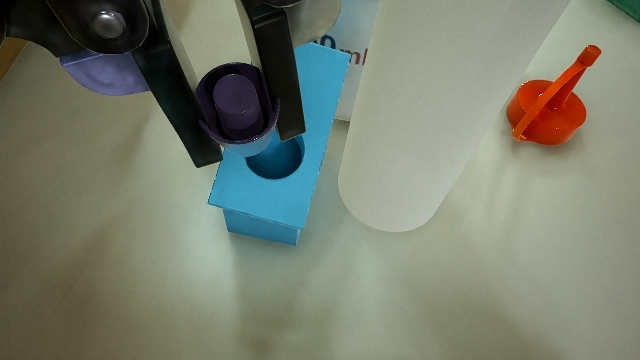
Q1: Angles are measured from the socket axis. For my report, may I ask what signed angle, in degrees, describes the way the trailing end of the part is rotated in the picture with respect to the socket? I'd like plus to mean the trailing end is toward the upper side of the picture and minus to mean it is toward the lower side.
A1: +2°
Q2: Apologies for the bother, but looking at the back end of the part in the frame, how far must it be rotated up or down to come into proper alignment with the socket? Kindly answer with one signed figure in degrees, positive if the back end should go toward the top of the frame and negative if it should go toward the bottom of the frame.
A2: -2°
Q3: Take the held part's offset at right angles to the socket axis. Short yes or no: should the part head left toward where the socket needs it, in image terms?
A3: No
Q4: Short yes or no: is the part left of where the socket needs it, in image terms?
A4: Yes
